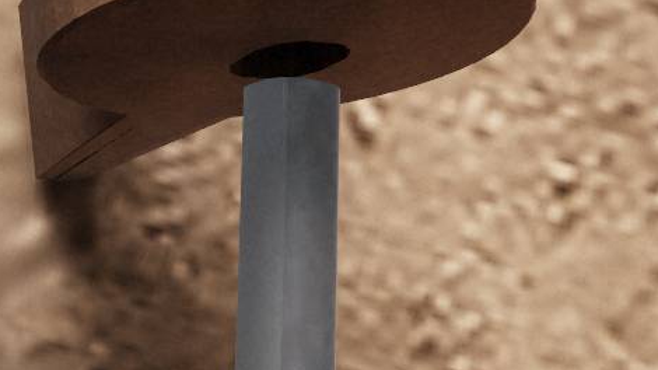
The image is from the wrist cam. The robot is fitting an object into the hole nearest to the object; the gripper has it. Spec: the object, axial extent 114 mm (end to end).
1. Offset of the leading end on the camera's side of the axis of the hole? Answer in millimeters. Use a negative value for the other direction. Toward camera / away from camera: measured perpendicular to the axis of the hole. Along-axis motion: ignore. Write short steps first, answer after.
Leading end at (291, 90), hole at (289, 61)
Gap along the axis ≈ 4.8 mm
Pushed straight in, it lands at (286, 54)
Its miss has a component of 7.3 px nearer to the camera
Scale that way ≈ 2.16 px/mm
Offset = 7.3 / 2.16 = 3.4 mm
Answer: 3.4
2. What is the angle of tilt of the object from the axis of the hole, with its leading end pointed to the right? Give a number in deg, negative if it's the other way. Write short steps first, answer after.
Leading end at (291, 90)
30 mm back along its center line: (285, 326)
If it were straight, that would be at (322, 323)
The difference has a component of 36.9 px to the left
At about 8.01 px/mm, that's 36.9 / 8.01 = 4.6 mm
Its back end leans asin(4.6 / 30) = 9° that way, so its leading end points to the right
Answer: 9
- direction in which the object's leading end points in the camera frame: [0.02, -0.99, 0.11]
